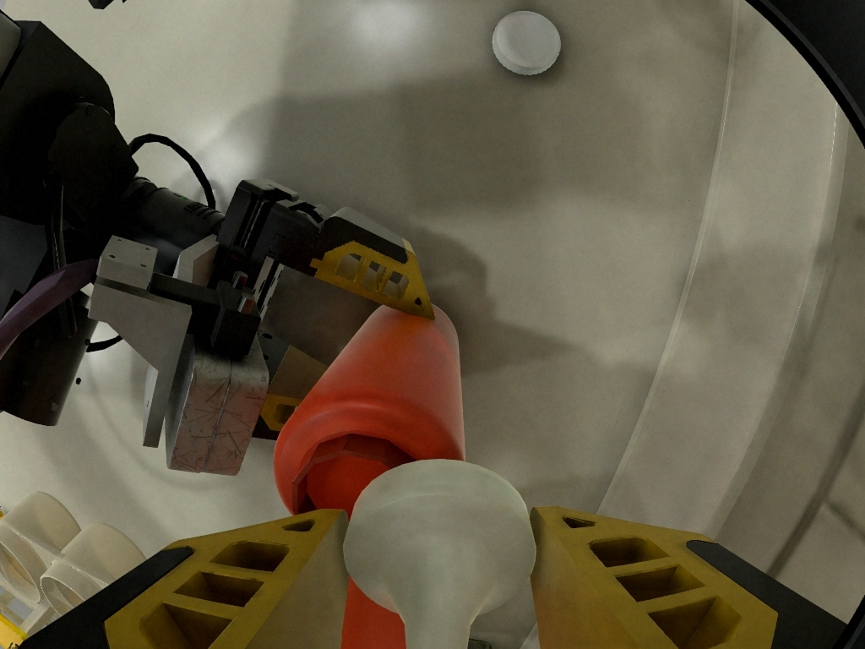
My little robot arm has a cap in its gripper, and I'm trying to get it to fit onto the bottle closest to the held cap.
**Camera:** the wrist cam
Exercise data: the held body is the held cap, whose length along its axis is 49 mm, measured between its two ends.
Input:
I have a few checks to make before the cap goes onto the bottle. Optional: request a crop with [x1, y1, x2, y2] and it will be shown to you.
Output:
[180, 159, 670, 649]
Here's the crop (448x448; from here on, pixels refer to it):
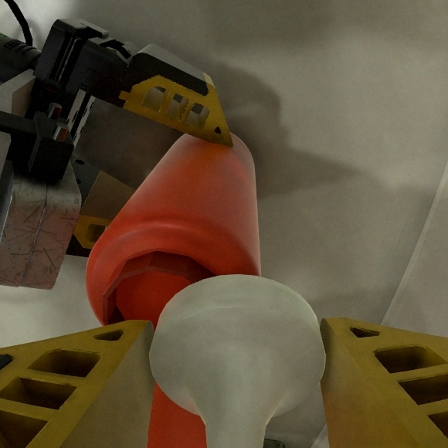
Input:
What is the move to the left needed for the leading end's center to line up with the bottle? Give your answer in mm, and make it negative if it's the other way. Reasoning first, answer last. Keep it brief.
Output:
Leading end at (237, 338), bottle at (162, 321)
Gap along the axis ≈ 7.4 mm
Pushed straight on, it lands at (238, 320)
Its miss has a component of 75.2 px to the right
Scale that way ≈ 3.78 px/mm
Offset = 75.2 / 3.78 = 19.9 mm
Final answer: 19.9
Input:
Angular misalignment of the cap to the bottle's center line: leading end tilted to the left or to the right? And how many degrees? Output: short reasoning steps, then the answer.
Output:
Leading end at (237, 338)
30 mm back along its center line: (235, 434)
If it were straight, that would be at (234, 432)
The difference has a component of 0.9 px to the right
At about 5.21 px/mm, that's 0.9 / 5.21 = 0.2 mm
Its back end leans asin(0.2 / 30) = 0° that way
Final answer: 0°
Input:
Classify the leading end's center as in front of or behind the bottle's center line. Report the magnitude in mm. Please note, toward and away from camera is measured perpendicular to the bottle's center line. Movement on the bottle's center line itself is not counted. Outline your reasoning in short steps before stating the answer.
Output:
Leading end at (237, 338), bottle at (162, 321)
Gap along the axis ≈ 7.4 mm
Pushed straight on, it lands at (238, 320)
Its miss has a component of 13.3 px toward the viewer
Scale that way ≈ 2.89 px/mm
Offset = 13.3 / 2.89 = 4.6 mm
Final answer: in front, 4.6 mm
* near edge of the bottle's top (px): (168, 268)
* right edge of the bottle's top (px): (225, 332)
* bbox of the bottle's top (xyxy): [101, 268, 225, 366]
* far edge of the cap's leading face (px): (225, 389)
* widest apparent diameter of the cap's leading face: 161 px
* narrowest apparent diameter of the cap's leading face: 119 px
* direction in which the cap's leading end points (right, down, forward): [0.03, -0.26, 0.97]
